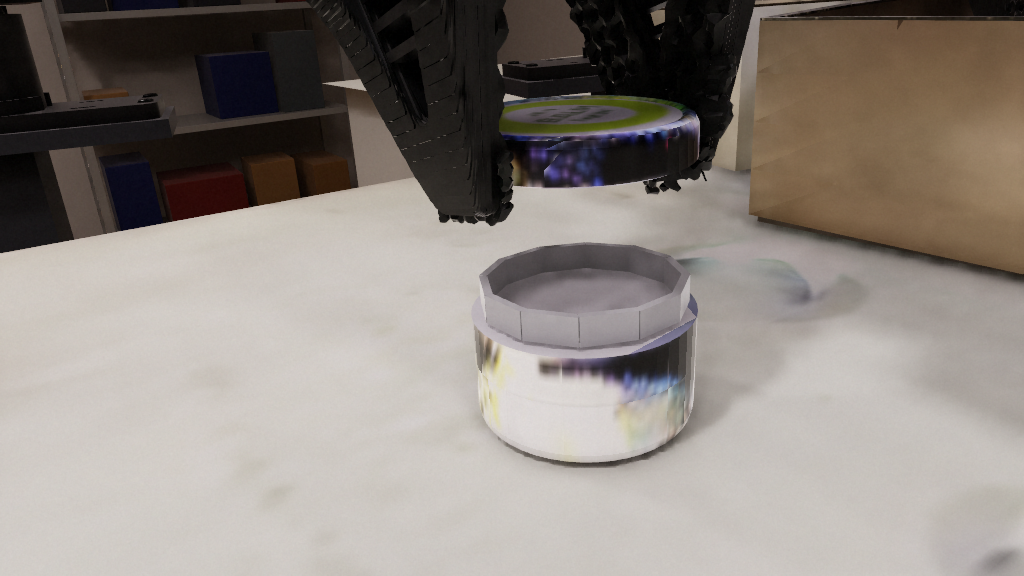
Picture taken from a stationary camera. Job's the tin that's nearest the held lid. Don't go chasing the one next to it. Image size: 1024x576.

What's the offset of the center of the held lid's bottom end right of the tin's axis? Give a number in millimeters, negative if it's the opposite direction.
-1

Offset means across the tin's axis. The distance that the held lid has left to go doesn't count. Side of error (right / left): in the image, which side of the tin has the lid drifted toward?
Left

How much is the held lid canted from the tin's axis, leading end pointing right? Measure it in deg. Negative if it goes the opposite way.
-1

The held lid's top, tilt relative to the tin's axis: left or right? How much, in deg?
right, 1°

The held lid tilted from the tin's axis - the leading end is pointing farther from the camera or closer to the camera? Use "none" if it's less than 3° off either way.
none

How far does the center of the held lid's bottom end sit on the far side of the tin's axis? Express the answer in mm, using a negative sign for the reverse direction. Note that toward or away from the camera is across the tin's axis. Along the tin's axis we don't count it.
2

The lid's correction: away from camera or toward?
Toward the camera.

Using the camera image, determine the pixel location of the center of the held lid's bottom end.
x=571, y=156

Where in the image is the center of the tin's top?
x=582, y=274

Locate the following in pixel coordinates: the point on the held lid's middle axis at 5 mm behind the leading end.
x=571, y=125

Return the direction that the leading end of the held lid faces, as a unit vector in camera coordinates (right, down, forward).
[0.05, 0.92, 0.38]

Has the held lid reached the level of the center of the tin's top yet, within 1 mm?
no

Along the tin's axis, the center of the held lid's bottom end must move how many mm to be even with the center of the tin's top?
20 mm

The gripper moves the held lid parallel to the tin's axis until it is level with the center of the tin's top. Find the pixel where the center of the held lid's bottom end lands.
x=574, y=270
